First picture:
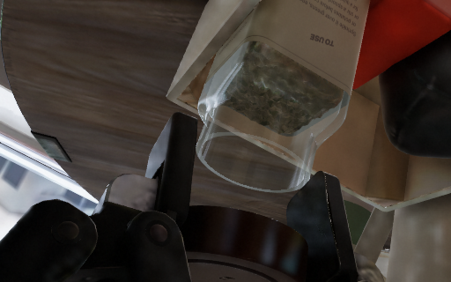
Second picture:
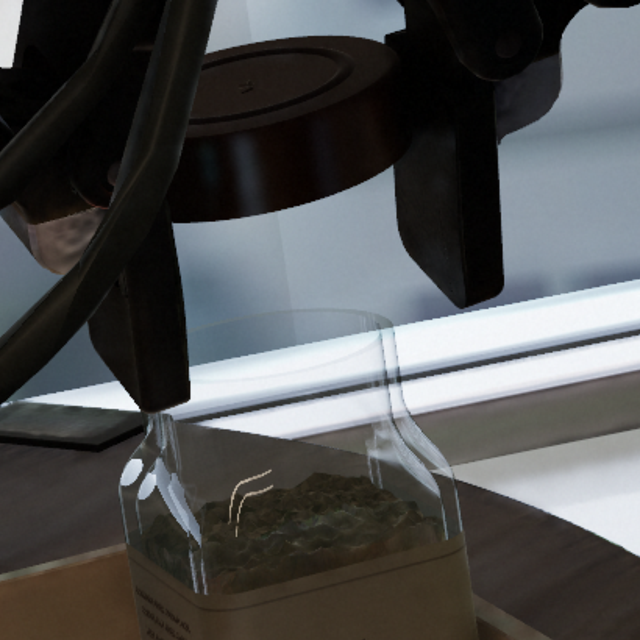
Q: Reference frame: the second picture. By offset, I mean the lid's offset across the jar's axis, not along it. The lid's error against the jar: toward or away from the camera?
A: Toward

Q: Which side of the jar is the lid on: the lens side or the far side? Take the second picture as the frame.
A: the lens side

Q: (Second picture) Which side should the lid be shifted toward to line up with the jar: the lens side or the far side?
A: the far side

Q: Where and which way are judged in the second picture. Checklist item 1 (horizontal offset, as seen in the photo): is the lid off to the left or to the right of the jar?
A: Right

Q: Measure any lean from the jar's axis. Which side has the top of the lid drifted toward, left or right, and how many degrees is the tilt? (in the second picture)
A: Left, 4°

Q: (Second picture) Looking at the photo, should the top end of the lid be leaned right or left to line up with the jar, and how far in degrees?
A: Right, 4°

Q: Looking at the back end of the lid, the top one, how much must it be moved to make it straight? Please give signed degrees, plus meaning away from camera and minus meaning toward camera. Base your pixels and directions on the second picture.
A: +5°
